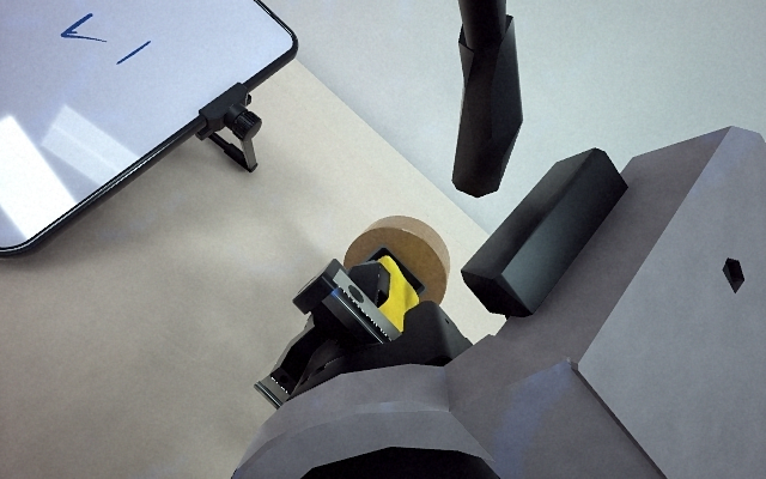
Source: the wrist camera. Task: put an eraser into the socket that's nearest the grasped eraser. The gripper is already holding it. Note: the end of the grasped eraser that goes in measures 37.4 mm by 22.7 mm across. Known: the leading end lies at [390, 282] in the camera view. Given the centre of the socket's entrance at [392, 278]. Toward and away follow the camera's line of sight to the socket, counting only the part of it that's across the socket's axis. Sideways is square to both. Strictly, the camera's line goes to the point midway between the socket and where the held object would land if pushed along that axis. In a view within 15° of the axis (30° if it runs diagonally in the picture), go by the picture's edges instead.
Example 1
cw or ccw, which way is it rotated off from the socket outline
cw
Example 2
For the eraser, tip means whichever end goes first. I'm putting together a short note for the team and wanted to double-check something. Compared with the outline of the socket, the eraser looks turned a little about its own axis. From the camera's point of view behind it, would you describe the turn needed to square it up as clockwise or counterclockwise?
Counterclockwise
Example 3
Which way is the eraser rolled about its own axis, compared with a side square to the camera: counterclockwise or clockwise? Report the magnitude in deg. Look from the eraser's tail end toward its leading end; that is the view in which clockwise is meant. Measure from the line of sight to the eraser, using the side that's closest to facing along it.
36° clockwise
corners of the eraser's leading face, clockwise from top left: [362, 270], [390, 254], [418, 294], [390, 308]
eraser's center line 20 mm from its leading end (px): [383, 299]
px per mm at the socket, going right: 1.6
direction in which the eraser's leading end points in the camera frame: [0.21, -0.36, 0.91]
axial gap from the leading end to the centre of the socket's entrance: 6.1 mm
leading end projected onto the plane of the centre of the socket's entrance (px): [392, 278]
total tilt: 4°
